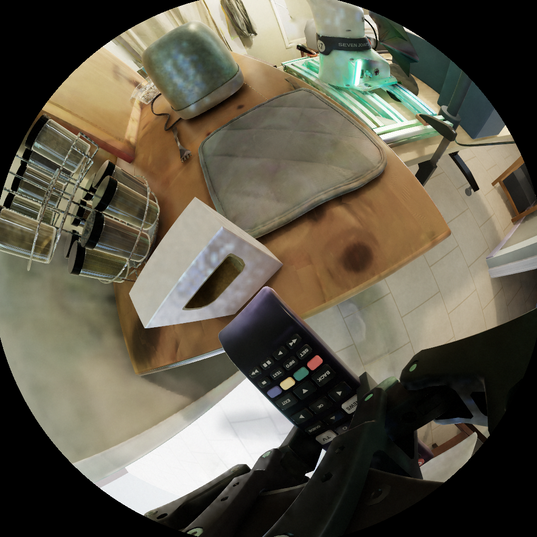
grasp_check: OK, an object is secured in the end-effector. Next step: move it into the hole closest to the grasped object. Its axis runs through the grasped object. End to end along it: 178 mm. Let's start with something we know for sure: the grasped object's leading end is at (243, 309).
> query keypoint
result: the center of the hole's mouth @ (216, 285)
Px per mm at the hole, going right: 1.6
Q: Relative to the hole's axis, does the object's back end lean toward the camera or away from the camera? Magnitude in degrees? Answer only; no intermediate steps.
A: 0 deg
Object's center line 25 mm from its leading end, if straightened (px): (271, 342)
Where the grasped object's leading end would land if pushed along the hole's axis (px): (220, 280)
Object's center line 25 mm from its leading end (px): (271, 342)
